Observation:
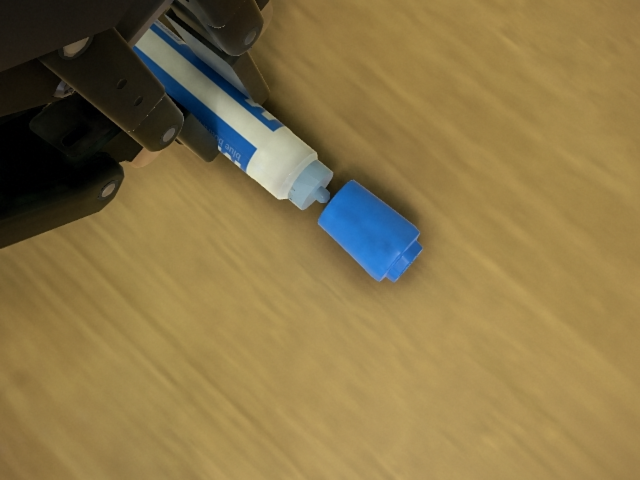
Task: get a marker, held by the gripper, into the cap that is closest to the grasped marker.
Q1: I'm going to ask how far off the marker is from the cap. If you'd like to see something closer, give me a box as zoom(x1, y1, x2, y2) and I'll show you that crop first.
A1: zoom(210, 70, 400, 260)
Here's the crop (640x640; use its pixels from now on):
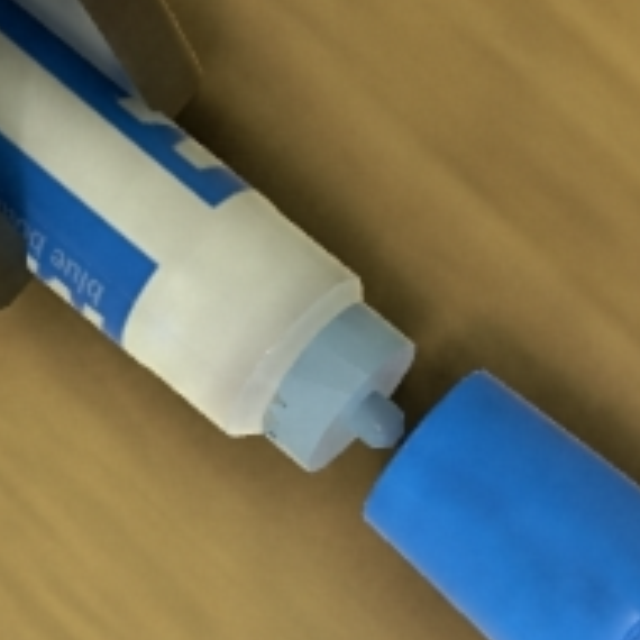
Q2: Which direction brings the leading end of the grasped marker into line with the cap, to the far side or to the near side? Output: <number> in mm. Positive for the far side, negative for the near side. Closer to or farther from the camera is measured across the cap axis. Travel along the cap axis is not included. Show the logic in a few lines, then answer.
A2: Leading end at (399, 439), cap at (422, 443)
Gap along the axis ≈ 1.5 mm
Pushed straight in, it lands at (413, 451)
Its miss has a component of 2.1 px to the near side
Scale that way ≈ 1.82 px/mm
Offset = 2.1 / 1.82 = 1.2 mm
Final answer: 1.2
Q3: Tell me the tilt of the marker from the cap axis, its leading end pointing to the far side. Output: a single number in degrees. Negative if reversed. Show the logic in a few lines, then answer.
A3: Leading end at (399, 439)
30 mm back along its center line: (130, 214)
If it were straight, that would be at (129, 214)
The difference has a component of 0.7 px to the far side
At about 3.56 px/mm, that's 0.7 / 3.56 = 0.2 mm
Its back end leans asin(0.2 / 30) = 0° that way
Final answer: 0
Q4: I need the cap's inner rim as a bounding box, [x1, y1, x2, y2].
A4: [367, 377, 477, 508]
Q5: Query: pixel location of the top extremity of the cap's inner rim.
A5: (477, 377)
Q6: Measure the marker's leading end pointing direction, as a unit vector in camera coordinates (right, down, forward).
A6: [0.75, 0.64, -0.14]
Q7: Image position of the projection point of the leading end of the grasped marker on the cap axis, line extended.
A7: (408, 431)
